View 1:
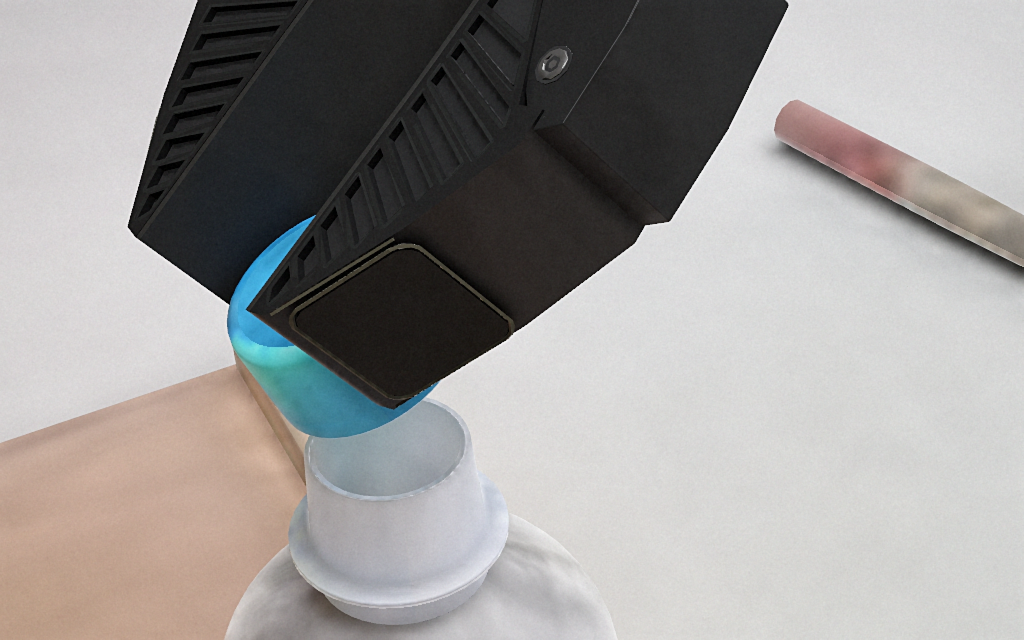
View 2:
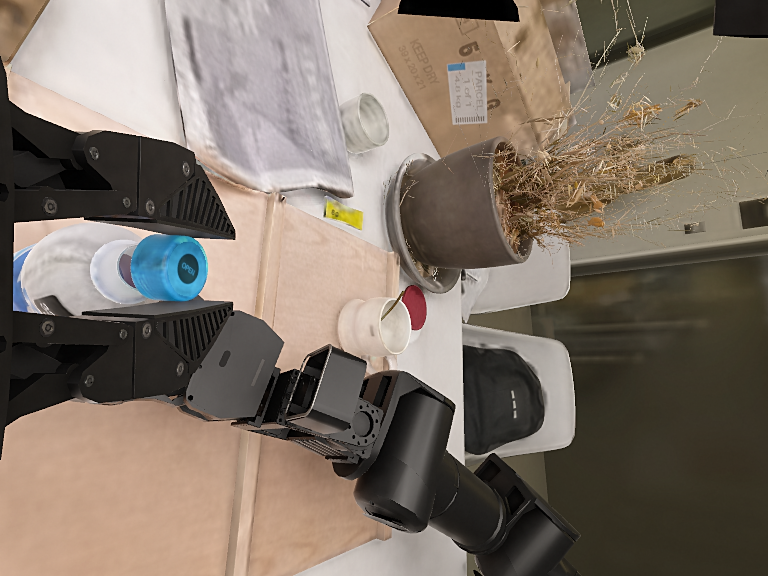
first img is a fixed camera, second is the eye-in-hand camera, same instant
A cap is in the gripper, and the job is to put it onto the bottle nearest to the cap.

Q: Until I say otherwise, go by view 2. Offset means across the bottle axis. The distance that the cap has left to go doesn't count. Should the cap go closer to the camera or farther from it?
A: Farther

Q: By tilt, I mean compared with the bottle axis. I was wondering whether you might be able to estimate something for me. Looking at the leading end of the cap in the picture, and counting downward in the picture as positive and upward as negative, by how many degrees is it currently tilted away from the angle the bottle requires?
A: -15.0°

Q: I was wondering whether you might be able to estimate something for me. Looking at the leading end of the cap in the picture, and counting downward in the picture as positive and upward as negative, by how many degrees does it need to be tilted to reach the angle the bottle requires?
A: +15.0°

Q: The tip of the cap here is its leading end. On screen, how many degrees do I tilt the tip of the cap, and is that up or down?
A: 15.0°, down

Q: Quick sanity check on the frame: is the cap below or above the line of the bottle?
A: Below

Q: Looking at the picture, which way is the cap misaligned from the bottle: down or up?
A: Down

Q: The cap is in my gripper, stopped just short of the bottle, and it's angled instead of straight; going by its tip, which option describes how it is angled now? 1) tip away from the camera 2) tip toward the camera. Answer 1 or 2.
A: 2

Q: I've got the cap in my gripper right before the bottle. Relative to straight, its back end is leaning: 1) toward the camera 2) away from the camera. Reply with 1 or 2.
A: 2

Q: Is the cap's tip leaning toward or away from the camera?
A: It's leaning toward the camera.
